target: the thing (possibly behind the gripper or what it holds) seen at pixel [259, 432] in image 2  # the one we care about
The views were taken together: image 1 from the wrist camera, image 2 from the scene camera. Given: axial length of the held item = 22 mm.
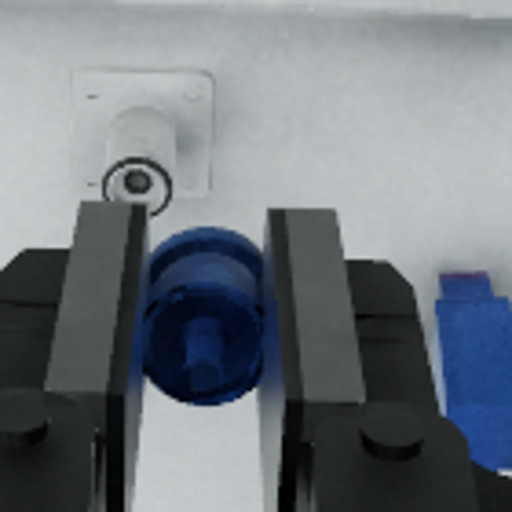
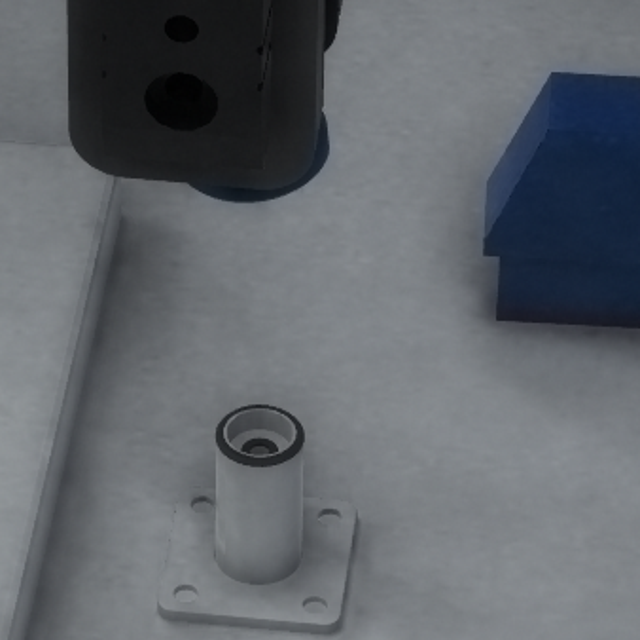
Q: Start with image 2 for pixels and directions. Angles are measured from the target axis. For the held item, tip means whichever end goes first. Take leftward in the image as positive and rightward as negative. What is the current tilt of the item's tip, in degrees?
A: -8°
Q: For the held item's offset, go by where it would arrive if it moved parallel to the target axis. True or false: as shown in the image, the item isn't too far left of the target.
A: False
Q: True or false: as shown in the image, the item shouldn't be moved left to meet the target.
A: True
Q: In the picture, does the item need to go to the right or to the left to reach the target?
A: It needs to go to the right.
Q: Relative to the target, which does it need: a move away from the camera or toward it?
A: toward
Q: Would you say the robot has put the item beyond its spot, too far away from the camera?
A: Yes
